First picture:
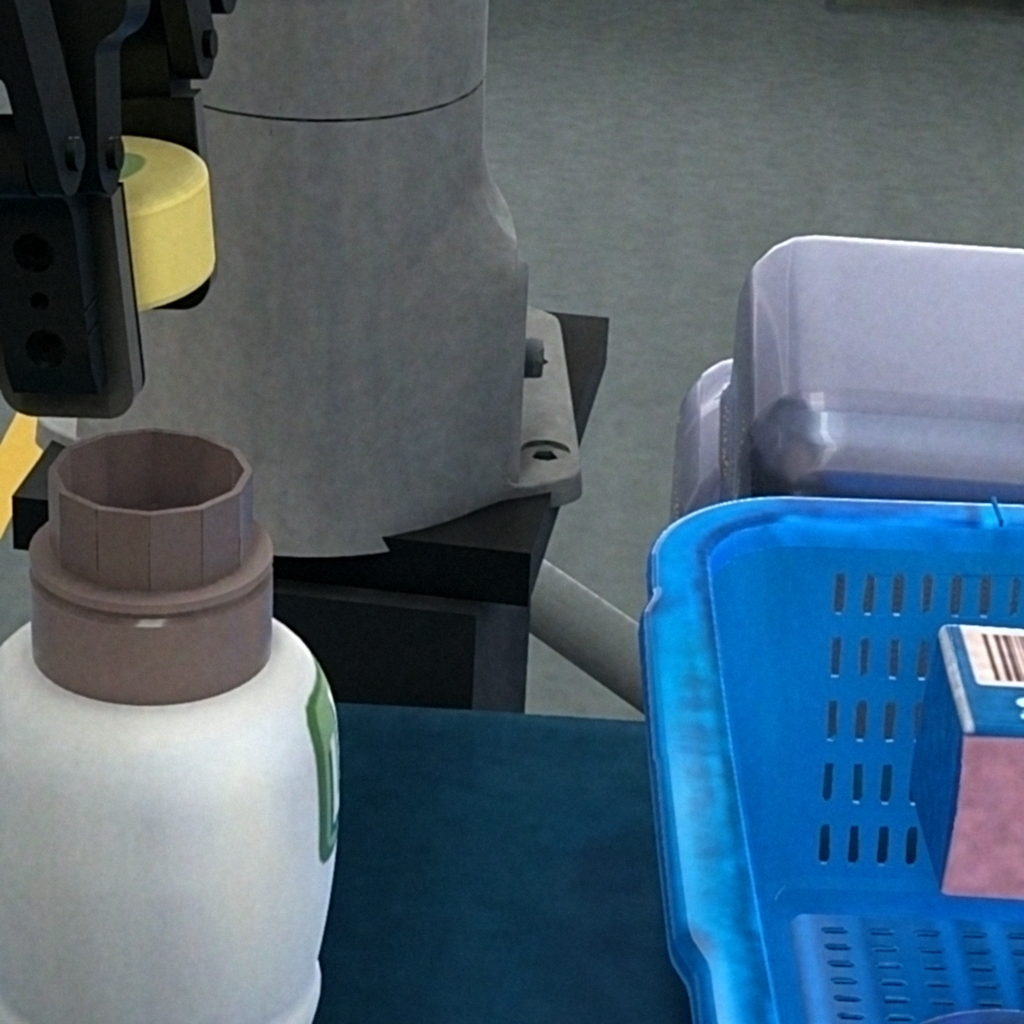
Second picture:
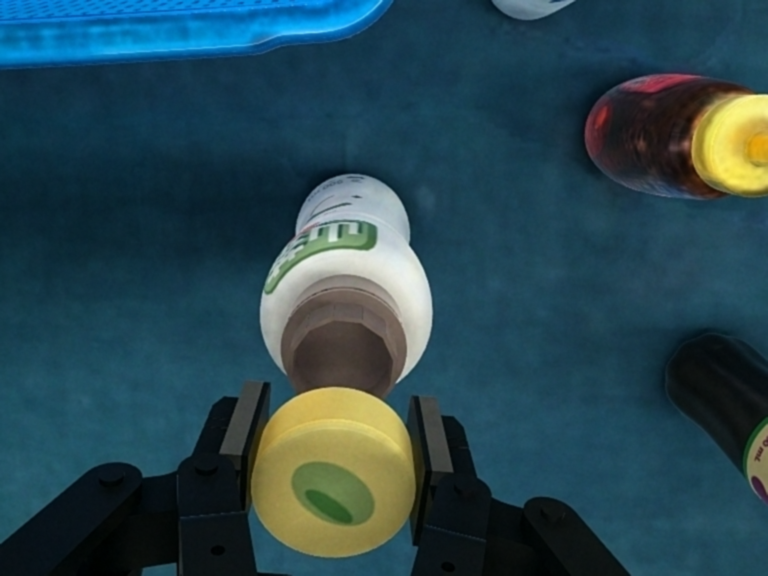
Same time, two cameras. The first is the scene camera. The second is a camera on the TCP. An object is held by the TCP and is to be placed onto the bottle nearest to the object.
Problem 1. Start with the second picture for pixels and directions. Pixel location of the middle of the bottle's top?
(342, 368)
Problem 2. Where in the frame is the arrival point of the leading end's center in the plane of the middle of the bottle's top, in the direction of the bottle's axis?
(340, 395)
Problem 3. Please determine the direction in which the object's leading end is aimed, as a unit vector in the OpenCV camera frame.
[-0.03, -0.36, 0.93]
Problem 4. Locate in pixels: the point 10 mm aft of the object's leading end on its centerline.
(334, 474)
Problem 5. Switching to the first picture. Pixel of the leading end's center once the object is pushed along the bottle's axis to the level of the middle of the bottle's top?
(97, 464)
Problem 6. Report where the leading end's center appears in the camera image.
(93, 276)
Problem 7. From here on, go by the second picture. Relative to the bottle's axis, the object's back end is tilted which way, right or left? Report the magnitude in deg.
0 degrees
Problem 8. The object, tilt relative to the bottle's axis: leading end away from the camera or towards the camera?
Towards
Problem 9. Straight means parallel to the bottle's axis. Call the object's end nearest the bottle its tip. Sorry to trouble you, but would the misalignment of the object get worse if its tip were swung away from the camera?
No
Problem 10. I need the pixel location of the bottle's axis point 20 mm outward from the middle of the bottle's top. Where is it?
(340, 396)
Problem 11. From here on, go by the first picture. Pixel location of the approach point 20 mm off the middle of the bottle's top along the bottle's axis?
(149, 361)
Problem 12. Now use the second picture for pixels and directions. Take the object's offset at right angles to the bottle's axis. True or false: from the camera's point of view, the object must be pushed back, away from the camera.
False
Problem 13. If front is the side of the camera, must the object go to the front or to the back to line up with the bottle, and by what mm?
To the front, 9 mm.
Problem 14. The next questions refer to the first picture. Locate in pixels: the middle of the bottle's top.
(150, 470)
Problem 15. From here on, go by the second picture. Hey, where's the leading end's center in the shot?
(336, 451)
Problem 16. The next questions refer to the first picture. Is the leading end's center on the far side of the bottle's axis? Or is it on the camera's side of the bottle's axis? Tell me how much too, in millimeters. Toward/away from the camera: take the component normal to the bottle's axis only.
2 mm to the far side
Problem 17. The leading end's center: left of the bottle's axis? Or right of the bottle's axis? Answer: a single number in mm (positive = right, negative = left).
-9
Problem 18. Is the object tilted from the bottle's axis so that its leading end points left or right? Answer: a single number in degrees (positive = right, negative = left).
4
